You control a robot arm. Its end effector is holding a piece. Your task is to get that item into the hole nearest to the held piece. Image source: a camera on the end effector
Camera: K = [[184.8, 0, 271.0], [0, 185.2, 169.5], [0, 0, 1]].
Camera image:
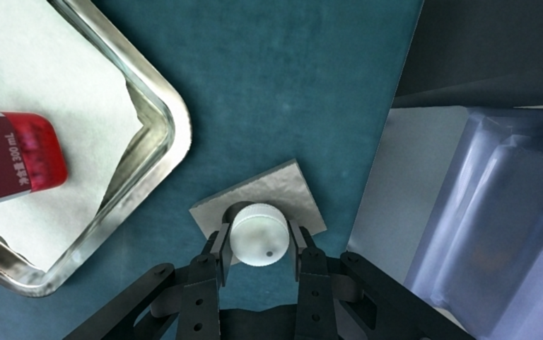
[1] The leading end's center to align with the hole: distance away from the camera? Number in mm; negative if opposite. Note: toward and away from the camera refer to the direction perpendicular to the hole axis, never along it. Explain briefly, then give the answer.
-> Leading end at (260, 227), hole at (247, 225)
Gap along the axis ≈ 5.8 mm
Pushed straight in, it lands at (260, 223)
Its miss has a component of 5.0 px closer to the camera
Scale that way ≈ 1.11 px/mm
Offset = 5.0 / 1.11 = 4.5 mm
=> 4.5
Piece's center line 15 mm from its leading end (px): (259, 239)
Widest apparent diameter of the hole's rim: 52 px
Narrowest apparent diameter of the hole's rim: 46 px
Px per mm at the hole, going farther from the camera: 1.1
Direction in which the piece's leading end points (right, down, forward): [-0.05, -0.28, 0.96]
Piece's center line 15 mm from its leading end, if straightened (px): (257, 239)
